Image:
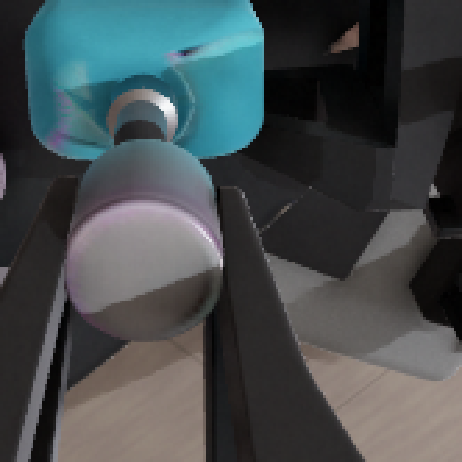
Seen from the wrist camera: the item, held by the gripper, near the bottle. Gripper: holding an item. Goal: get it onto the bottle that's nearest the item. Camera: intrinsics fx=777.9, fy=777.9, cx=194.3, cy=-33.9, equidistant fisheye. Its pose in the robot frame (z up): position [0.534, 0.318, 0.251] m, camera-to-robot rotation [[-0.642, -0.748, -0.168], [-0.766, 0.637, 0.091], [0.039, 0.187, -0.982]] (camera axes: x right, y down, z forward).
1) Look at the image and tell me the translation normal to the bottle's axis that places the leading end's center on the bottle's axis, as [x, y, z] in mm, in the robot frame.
[0.5, 1.7, 0.0]

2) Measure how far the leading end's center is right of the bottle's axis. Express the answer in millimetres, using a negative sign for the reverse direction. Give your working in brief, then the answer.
Leading end at (146, 203), bottle at (140, 144)
Gap along the axis ≈ 24.2 mm
Pushed straight on, it lands at (149, 141)
Its miss has a component of 8.8 px right
Scale that way ≈ 5.46 px/mm
Offset = 8.8 / 5.46 = 1.6 mm
=> 1.6

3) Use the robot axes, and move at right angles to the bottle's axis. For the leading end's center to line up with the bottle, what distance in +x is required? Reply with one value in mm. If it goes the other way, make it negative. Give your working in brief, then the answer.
Move right ≈ -1.6 mm, along [-0.69, -0.72, 0.00]
Move away from the camera ≈ 0.8 mm, along [-0.72, 0.69, 0.00]
x: -1.6 × -0.69 + 0.8 × -0.72 = 0.5 mm
=> 0.5

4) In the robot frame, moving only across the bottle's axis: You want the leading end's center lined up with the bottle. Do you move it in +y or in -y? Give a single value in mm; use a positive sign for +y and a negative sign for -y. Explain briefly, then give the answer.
Move right ≈ -1.6 mm, along [-0.69, -0.72, 0.00]
Move away from the camera ≈ 0.8 mm, along [-0.72, 0.69, 0.00]
y: -1.6 × -0.72 + 0.8 × 0.69 = 1.7 mm
=> 1.7

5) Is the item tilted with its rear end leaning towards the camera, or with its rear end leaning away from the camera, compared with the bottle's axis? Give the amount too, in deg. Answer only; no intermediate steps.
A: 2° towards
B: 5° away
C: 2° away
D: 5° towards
D

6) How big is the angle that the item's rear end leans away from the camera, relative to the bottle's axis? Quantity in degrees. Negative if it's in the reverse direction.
-5

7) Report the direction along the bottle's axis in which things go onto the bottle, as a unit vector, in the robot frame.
[0.00, 0.00, -1.00]
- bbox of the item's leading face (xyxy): [78, 139, 215, 262]
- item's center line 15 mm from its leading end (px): (144, 245)
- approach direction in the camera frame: [-0.04, -0.19, 0.98]
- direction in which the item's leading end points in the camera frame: [-0.04, -0.10, 0.99]
